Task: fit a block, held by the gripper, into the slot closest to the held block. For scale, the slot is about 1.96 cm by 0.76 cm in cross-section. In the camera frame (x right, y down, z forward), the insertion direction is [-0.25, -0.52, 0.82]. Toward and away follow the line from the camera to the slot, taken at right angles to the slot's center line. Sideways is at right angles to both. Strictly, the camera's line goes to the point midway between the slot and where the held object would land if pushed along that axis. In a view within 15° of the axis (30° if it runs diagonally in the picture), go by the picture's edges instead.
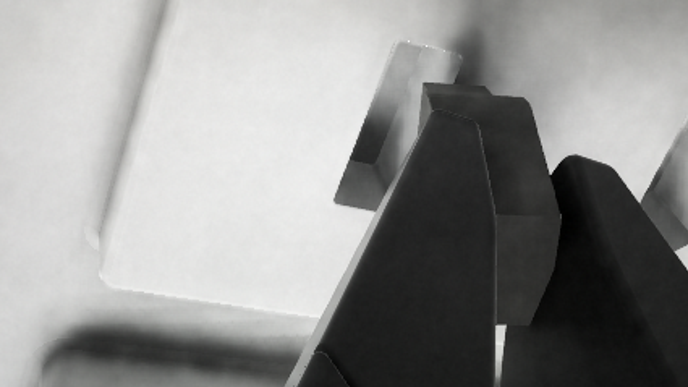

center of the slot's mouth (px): [397, 131]
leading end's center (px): [444, 170]
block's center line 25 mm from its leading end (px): [498, 266]
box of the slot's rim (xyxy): [332, 38, 465, 216]
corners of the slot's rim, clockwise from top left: [397, 38], [465, 57], [397, 216], [332, 203]
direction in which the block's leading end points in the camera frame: [-0.14, -0.33, 0.93]
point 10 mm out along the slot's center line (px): [422, 181]
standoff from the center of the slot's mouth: 3.0 mm
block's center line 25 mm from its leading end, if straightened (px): [526, 320]
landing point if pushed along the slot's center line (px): [437, 156]

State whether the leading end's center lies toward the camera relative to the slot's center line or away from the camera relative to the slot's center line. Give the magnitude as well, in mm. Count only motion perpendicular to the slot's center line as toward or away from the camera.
away, 5.0 mm

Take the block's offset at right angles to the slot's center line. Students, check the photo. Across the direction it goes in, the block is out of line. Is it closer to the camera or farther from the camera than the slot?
Farther

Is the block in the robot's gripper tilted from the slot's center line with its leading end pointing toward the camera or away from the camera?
away

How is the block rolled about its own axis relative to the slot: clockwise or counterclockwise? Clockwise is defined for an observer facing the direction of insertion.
counterclockwise
